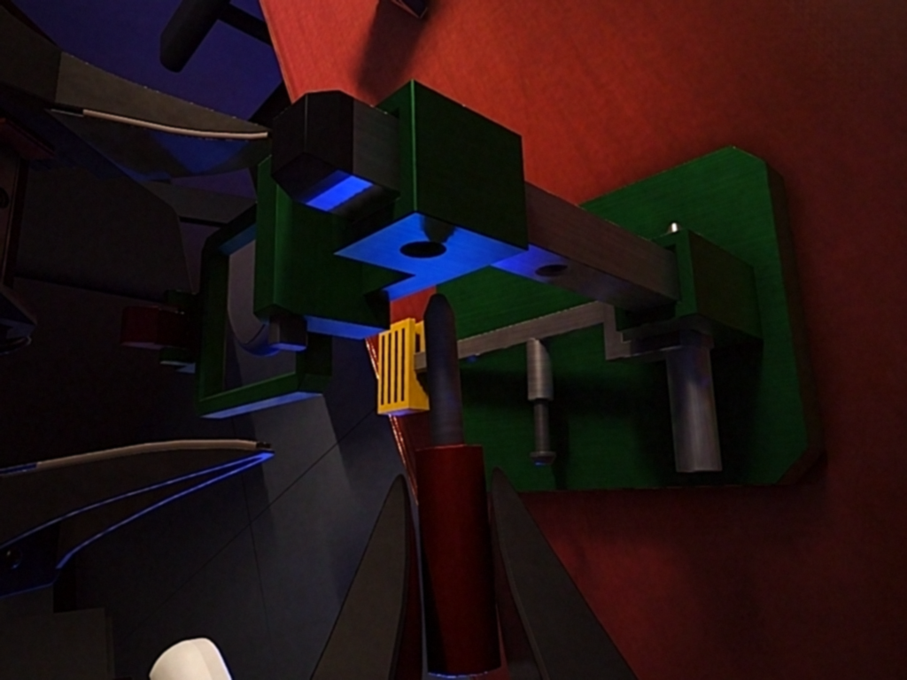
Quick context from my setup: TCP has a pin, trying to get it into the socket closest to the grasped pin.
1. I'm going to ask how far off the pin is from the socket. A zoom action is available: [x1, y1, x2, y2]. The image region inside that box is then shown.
[290, 220, 550, 480]
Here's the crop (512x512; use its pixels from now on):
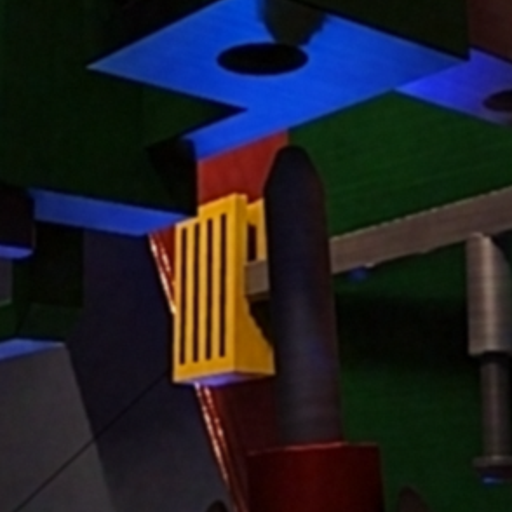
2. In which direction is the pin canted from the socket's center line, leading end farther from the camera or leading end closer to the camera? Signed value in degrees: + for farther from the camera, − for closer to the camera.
1
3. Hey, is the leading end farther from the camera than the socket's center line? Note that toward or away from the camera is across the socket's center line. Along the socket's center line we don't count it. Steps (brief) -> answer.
Leading end at (290, 148), socket at (262, 57)
Gap along the axis ≈ 7.1 mm
Pushed straight in, it lands at (288, 78)
Its miss has a component of 22.1 px farther from the camera
Scale that way ≈ 3.68 px/mm
Offset = 22.1 / 3.68 = 6.0 mm
Final answer: yes
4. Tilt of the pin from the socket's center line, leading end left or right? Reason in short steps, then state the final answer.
Leading end at (290, 148)
30 mm back along its center line: (313, 461)
If it were straight, that would be at (302, 462)
The difference has a component of 11.3 px right
At about 10.96 px/mm, that's 11.3 / 10.96 = 1.0 mm
Its tail end leans asin(1.0 / 30) = 2° that way, so its leading end points left
Final answer: left
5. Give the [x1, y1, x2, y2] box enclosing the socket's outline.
[225, 44, 298, 70]
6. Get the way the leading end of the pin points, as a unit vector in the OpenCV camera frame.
[-0.07, -0.97, 0.24]
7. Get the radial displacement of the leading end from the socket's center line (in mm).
6.5
